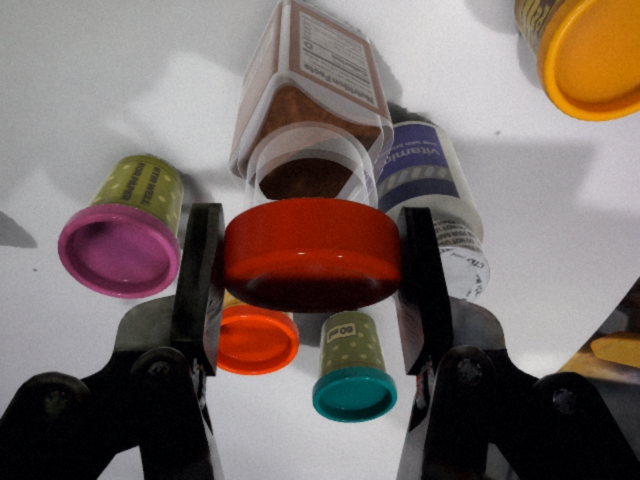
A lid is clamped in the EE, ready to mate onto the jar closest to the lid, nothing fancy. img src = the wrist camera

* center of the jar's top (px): (311, 207)
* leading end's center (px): (311, 238)
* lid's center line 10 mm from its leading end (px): (312, 274)
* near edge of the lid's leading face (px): (309, 196)
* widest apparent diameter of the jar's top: 134 px
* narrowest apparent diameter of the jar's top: 106 px
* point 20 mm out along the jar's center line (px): (312, 256)
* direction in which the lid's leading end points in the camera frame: [-0.01, -0.91, 0.41]
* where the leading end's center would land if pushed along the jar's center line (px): (310, 199)
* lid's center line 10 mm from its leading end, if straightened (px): (312, 265)
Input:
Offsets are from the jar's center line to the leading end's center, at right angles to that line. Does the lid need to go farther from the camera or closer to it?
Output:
Farther from the camera, by 3 mm.
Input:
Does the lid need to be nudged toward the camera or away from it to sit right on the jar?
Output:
Away from it
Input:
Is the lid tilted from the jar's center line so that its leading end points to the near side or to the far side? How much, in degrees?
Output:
near side, 24.2°
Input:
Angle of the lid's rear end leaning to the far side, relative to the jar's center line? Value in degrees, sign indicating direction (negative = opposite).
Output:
24.2
